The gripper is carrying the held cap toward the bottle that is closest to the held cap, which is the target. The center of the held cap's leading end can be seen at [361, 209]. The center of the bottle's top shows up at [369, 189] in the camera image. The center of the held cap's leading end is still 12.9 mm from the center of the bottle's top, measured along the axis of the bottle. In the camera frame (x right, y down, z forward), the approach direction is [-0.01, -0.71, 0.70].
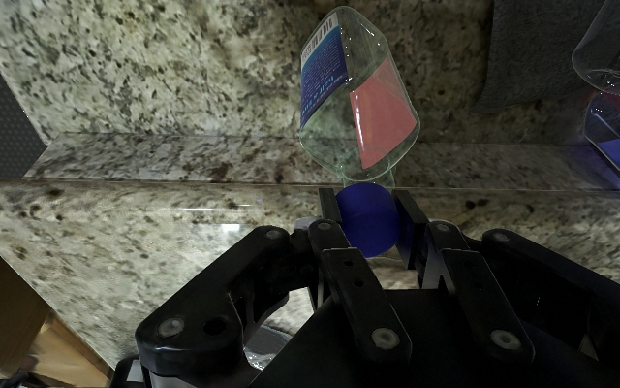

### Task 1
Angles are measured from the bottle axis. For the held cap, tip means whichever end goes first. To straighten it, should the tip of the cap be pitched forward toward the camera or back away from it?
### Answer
The tip should be pitched forward toward the camera.

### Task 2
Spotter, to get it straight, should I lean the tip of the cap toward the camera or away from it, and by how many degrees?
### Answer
Toward the camera, 10°

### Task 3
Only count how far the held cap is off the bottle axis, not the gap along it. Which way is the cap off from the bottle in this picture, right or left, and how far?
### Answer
Left, 5.5 mm

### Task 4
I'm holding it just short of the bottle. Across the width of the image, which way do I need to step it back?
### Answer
To the right.

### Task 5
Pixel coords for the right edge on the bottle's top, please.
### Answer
[395, 184]

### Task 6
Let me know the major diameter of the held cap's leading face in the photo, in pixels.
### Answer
65 px

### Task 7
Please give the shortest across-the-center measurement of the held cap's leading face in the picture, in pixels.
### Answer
51 px

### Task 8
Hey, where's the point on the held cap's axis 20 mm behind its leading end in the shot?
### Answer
[368, 237]

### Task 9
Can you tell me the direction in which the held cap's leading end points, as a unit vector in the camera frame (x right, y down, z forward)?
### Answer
[-0.02, -0.57, 0.82]

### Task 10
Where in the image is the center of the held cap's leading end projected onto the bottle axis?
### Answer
[373, 207]

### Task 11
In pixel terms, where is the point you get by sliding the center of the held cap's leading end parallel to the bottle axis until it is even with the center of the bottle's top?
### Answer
[358, 190]
